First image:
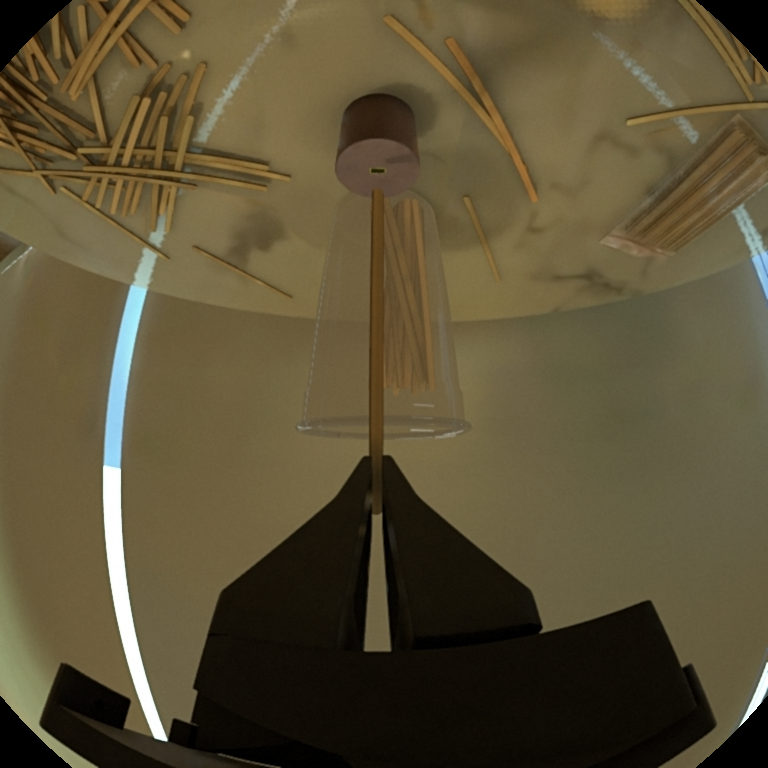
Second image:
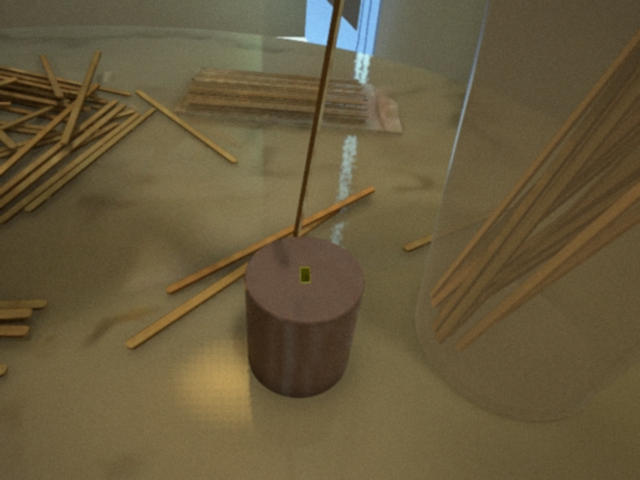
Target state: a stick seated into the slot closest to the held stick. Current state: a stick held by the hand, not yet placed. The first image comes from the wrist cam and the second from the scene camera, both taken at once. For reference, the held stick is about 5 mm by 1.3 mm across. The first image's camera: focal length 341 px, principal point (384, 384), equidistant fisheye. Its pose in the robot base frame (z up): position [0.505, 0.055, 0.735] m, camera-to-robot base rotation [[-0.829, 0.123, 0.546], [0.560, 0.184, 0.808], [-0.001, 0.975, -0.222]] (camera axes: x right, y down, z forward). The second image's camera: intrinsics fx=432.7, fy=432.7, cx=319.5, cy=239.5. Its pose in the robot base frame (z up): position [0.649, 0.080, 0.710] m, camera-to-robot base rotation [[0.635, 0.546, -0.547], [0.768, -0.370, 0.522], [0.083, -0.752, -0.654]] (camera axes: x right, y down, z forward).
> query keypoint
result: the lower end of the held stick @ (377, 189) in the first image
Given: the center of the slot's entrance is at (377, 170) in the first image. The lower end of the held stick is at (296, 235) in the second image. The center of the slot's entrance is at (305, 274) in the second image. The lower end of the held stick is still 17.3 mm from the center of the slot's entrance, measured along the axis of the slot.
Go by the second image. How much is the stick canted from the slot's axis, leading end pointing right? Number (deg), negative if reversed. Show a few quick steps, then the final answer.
Leading end at (296, 235)
50 mm back along its center line: (325, 77)
If it were straight, that would be at (306, 75)
The difference has a component of 18.9 px right
At about 4.2 px/mm, that's 18.9 / 4.2 = 4.5 mm
Its back end leans asin(4.5 / 50) = 5° that way, so its leading end points left
So: -5
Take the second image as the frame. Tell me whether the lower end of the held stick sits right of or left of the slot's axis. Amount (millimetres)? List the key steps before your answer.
Leading end at (296, 235), slot at (305, 274)
Gap along the axis ≈ 17.3 mm
Pushed straight in, it lands at (294, 274)
Its miss has a component of 11.0 px left
Scale that way ≈ 2.95 px/mm
Offset = 11.0 / 2.95 = 3.7 mm
So: left, 3.7 mm
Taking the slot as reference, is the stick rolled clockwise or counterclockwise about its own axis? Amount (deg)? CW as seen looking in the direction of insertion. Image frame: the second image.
clockwise, 18°
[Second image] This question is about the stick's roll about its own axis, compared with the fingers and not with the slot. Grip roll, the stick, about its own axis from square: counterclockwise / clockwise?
clockwise
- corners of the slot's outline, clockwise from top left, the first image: (370, 168), (384, 168), (384, 173), (370, 172)
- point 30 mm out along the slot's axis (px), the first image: (376, 215)
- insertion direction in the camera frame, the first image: [0.00, -0.98, 0.22]
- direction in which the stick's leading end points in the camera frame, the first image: [0.00, -0.99, 0.13]
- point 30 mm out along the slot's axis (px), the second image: (311, 203)
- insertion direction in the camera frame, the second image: [-0.08, 0.75, 0.65]
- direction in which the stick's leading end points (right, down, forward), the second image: [-0.17, 0.75, 0.64]
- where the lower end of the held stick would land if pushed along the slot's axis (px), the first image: (378, 165)
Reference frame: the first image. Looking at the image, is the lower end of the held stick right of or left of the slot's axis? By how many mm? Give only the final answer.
right, 0.2 mm
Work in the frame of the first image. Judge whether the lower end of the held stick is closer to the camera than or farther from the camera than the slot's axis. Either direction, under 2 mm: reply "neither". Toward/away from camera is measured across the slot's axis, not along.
closer
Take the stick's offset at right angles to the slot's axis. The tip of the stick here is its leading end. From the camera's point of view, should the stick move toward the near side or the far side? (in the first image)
Toward the far side.
